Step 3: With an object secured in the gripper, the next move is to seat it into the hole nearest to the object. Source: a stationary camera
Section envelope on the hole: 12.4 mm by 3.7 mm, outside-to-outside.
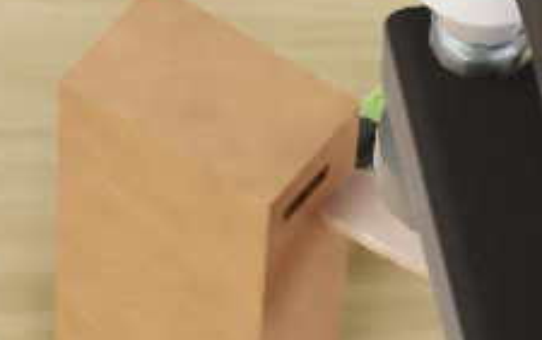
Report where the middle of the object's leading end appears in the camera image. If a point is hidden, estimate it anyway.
x=334, y=190

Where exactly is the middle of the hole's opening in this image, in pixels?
x=306, y=192

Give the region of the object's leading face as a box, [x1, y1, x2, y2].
[315, 165, 354, 215]

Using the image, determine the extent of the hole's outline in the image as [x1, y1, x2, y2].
[283, 163, 329, 221]

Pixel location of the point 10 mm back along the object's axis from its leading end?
x=386, y=220

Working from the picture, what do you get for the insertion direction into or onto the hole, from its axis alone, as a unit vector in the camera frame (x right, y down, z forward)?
[-0.81, -0.49, 0.32]

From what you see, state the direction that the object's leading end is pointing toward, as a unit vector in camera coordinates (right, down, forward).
[-0.81, -0.49, 0.32]

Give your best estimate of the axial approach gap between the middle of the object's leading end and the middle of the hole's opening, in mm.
1 mm

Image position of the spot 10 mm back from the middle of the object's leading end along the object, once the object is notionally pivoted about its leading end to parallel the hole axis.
x=386, y=220

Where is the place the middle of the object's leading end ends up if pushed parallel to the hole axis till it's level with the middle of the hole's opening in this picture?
x=329, y=187

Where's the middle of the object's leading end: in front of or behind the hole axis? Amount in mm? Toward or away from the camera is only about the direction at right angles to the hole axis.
Behind, 9 mm

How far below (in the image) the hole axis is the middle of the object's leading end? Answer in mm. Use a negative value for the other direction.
-3

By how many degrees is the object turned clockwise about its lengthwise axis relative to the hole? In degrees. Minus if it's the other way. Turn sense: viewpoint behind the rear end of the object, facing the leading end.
0

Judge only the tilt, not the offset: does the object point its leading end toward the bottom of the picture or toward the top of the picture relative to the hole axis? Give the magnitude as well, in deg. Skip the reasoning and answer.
0°
